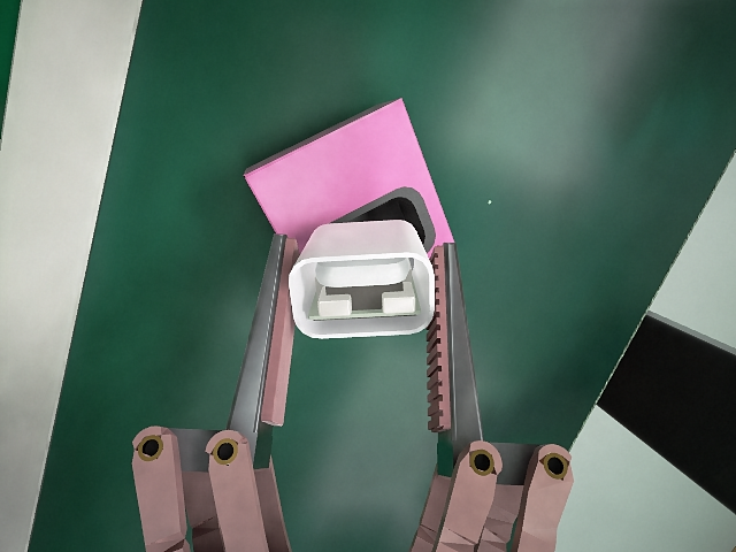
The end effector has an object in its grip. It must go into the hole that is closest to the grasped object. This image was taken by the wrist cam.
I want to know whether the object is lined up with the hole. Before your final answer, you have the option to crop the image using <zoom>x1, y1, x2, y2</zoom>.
<zoom>220, 100, 470, 350</zoom>
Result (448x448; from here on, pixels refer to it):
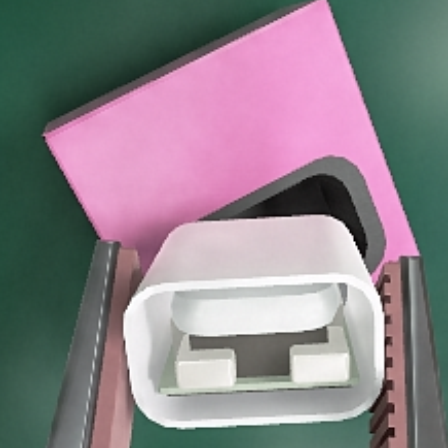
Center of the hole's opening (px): (280,253)
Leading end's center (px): (259,272)
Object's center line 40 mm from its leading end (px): (255,341)
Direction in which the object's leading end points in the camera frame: [0.01, -0.36, 0.93]
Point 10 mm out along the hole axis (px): (291,263)
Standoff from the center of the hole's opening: 19.4 mm
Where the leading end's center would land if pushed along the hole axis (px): (240,253)
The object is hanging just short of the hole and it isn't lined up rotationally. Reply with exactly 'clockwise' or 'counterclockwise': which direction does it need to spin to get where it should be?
counterclockwise
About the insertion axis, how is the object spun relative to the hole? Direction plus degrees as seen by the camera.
CW 21°
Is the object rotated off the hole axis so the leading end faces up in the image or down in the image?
Up
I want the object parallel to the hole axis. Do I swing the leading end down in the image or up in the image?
Down
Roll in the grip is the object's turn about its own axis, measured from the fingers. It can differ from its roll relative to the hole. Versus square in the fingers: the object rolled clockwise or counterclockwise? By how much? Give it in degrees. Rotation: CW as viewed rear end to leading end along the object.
Counterclockwise, 6°
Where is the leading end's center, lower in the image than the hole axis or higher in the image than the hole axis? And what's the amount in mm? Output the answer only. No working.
Higher, 0.8 mm
